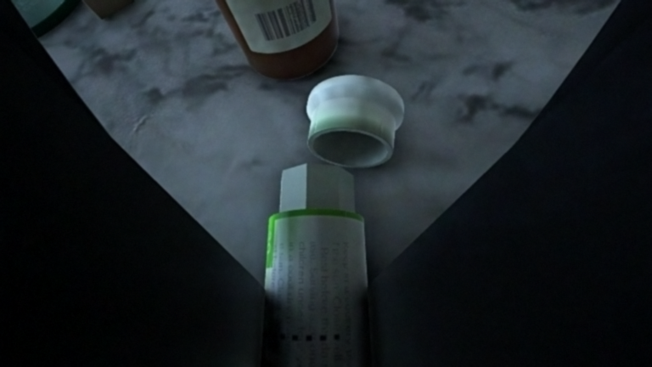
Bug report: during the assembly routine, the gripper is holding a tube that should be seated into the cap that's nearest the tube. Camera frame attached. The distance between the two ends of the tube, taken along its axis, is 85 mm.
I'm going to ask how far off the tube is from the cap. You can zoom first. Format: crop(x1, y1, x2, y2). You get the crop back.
crop(170, 7, 530, 367)
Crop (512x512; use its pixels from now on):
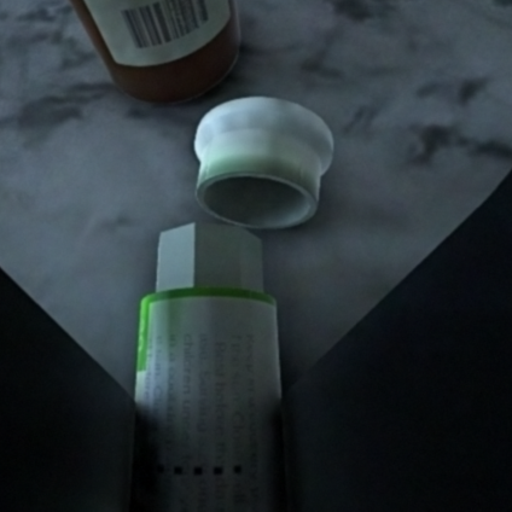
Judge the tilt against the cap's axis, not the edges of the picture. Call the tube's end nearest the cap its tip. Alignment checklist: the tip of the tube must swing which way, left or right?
right
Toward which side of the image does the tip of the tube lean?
Left
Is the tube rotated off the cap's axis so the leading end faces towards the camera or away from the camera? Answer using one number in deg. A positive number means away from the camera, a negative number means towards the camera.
+1
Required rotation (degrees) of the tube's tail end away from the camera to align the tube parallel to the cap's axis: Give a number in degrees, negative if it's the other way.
+1
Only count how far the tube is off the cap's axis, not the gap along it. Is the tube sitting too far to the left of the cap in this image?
Yes
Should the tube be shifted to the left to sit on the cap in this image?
No
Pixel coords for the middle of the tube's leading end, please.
(208, 243)
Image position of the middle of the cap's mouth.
(255, 204)
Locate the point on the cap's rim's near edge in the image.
(262, 177)
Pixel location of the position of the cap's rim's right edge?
(308, 212)
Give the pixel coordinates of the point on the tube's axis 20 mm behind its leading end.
(208, 331)
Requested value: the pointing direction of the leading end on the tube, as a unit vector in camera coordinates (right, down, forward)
[-0.01, -0.94, 0.34]
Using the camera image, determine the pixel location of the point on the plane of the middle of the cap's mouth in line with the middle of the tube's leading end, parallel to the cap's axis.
(216, 198)
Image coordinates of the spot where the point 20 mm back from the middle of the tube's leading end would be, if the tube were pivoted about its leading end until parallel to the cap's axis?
(193, 331)
